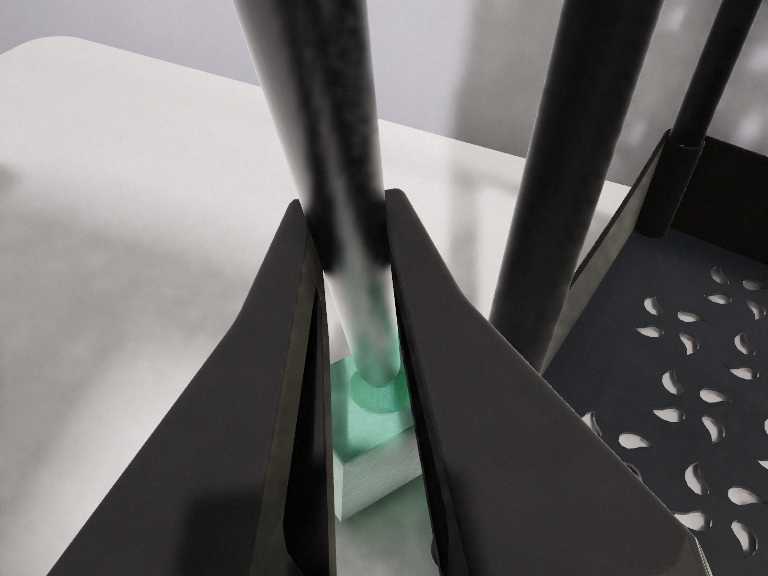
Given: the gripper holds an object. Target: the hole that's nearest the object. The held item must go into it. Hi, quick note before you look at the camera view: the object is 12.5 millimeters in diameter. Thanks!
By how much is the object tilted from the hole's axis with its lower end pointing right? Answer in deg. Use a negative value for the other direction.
4

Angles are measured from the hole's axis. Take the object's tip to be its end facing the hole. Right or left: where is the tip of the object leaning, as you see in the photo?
right

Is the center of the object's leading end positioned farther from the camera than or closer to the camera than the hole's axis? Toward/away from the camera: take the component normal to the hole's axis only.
farther

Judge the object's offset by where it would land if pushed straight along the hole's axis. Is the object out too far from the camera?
Yes

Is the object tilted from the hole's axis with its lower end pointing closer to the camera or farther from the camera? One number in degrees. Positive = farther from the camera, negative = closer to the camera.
27

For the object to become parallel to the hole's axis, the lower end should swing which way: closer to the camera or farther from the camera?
closer
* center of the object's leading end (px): [378, 364]
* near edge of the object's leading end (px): [377, 385]
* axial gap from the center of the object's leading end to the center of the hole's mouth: 3.6 mm
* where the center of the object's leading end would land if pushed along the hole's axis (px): [377, 372]
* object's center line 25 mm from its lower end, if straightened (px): [383, 301]
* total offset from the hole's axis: 5.7 mm
